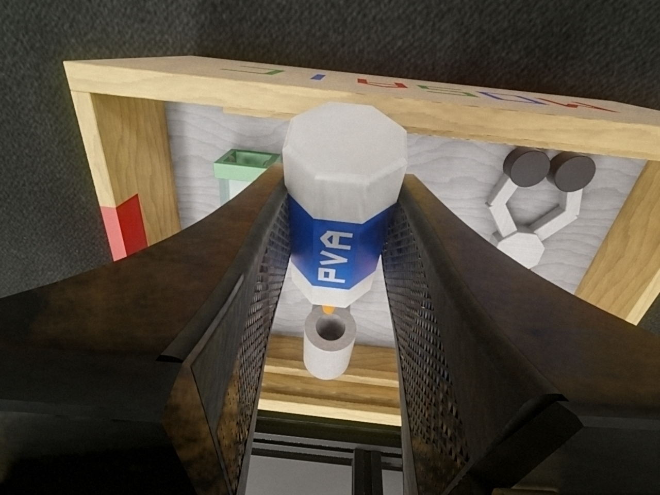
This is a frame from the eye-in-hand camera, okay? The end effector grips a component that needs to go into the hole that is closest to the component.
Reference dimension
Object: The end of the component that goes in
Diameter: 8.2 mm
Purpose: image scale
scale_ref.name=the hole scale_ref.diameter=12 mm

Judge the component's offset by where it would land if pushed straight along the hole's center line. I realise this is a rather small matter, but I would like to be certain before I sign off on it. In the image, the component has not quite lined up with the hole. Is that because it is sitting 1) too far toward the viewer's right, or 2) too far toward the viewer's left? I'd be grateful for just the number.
2
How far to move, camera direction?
1.0 mm toward the camera.
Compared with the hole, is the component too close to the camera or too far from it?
Too far
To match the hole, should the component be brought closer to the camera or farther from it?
Closer
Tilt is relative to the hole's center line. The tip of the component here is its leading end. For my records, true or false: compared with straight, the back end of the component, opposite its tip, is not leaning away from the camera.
True
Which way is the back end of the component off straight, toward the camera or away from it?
Toward the camera, by 5°.
